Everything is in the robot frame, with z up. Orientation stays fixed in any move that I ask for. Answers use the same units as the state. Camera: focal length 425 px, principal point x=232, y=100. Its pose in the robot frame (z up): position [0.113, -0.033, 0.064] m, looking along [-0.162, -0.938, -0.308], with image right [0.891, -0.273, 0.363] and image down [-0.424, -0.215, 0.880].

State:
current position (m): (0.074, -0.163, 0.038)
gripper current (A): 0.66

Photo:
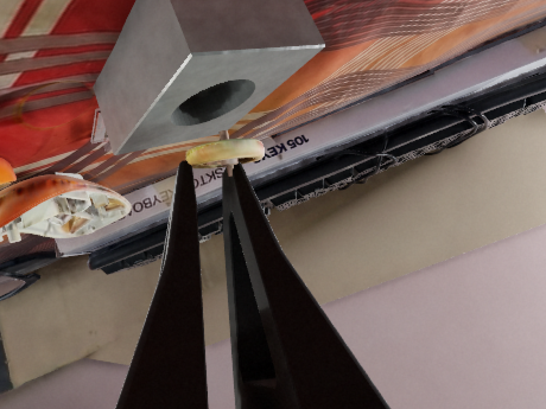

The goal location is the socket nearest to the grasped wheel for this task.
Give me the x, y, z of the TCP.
(0.074, -0.163, 0.038)
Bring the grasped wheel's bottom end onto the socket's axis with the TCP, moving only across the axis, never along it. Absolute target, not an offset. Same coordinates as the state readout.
(0.076, -0.155, 0.038)
